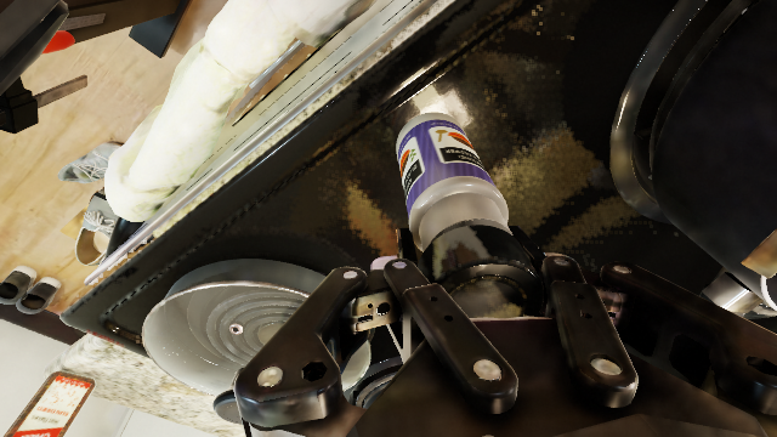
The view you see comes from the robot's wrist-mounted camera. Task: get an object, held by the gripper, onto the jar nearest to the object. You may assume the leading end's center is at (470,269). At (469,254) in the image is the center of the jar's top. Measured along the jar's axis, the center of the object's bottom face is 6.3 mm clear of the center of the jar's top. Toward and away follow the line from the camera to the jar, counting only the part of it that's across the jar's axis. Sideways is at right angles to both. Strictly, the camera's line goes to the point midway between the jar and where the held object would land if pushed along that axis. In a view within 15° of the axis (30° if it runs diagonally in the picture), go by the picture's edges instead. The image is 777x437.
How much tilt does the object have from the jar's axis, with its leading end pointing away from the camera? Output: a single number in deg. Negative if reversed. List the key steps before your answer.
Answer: Leading end at (470,269)
20 mm back along its center line: (482,304)
If it were straight, that would be at (483,308)
The difference has a component of 3.5 px nearer to the camera
At about 1.61 px/mm, that's 3.5 / 1.61 = 2.2 mm
Its rear end leans asin(2.2 / 20) = 6° that way, so its leading end points further from the camera
Answer: 6

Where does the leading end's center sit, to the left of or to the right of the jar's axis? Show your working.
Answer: Leading end at (470,269), jar at (469,254)
Gap along the axis ≈ 6.3 mm
Pushed straight on, it lands at (466,258)
Its miss has a component of 4.2 px to the left
Scale that way ≈ 2.35 px/mm
Offset = 4.2 / 2.35 = 1.8 mm
Answer: Left

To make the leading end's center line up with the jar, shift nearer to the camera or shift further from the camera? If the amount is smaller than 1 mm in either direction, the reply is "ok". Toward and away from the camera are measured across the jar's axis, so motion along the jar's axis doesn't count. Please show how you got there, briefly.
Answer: Leading end at (470,269), jar at (469,254)
Gap along the axis ≈ 6.3 mm
Pushed straight on, it lands at (466,258)
Its miss has a component of 3.2 px further from the camera
Scale that way ≈ 1.59 px/mm
Offset = 3.2 / 1.59 = 2.0 mm
Answer: Nearer

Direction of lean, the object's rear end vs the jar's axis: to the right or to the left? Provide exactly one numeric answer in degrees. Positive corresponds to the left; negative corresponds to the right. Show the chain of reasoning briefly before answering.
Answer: Leading end at (470,269)
20 mm back along its center line: (482,304)
If it were straight, that would be at (483,308)
The difference has a component of 0.0 px to the right
At about 2.74 px/mm, that's 0.0 / 2.74 = 0.0 mm
Its rear end leans asin(0.0 / 20) = 0° that way
Answer: 0
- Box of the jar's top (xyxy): [425, 218, 514, 284]
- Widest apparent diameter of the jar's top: 91 px
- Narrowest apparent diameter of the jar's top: 62 px
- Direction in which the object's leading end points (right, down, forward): [-0.02, -0.53, 0.85]
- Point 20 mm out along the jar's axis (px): (482,290)
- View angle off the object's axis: 43°
